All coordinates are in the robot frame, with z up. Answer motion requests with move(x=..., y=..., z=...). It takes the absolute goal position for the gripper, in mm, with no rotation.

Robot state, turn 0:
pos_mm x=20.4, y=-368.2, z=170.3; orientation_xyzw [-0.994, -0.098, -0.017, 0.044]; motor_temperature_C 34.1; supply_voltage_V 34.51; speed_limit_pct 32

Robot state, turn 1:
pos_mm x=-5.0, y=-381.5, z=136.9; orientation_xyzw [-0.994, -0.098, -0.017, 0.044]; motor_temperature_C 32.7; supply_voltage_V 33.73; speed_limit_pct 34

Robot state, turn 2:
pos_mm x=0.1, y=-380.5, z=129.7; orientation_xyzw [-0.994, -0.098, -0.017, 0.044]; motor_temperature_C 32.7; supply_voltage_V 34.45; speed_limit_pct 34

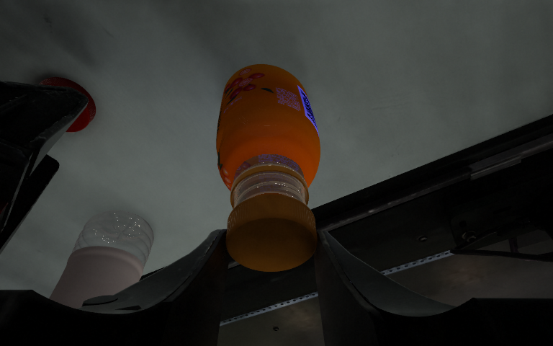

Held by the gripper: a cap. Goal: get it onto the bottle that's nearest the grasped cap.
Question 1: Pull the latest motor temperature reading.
32.7 C
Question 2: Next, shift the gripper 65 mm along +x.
move(x=65.1, y=-380.5, z=129.7)
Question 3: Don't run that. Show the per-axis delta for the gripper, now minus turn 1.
x=5.1, y=1.0, z=-7.2
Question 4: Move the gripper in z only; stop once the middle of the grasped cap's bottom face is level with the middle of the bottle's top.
move(x=0.1, y=-380.5, z=121.4)
